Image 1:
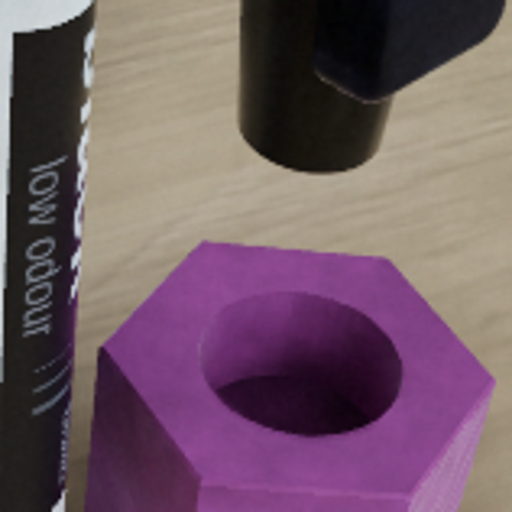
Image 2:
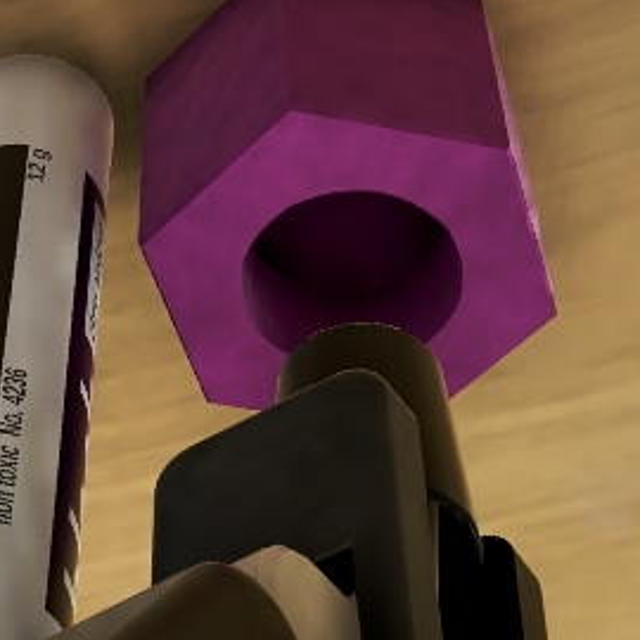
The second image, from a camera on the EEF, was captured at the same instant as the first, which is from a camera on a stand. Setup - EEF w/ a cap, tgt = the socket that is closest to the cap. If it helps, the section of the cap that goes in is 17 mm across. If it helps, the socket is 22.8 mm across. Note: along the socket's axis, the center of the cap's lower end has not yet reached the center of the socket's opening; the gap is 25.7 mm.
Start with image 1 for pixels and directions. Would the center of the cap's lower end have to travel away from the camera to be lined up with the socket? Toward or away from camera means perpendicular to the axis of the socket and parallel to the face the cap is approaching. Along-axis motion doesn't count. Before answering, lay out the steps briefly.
Image 1: leading end at [309, 129], socket at [301, 361]
Image 2: leading end at [360, 385], socket at [351, 282]
Let g be the gap along the axis, d the offset away from image 1's camera, and s the offset to the right in image 1
s ≈ -3.6 mm
In image 1 it looks 23.5 mm out along the axis: 0.73 g + 0.68 d + 0.01 s = 23.5
In image 2 it looks 9.4 mm out along the axis: 0.61 g - 0.71 d + 0.36 s = 9.4
Solving: g = 25.7 mm, d = 7.0 mm
Answer: No

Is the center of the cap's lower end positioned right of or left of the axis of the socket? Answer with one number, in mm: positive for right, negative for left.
-3.6
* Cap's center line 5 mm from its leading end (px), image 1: [316, 89]
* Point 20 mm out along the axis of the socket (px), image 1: [328, 220]
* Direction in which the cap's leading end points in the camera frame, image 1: [-0.15, 0.64, 0.76]
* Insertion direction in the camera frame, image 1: [-0.16, 0.64, 0.75]
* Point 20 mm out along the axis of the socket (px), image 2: [362, 409]
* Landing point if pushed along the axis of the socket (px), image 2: [346, 220]
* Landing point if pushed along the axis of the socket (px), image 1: [277, 314]

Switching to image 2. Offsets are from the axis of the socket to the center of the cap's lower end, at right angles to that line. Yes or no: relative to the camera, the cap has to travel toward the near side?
No

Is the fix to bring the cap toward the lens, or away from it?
Away from the lens, 7.8 mm.
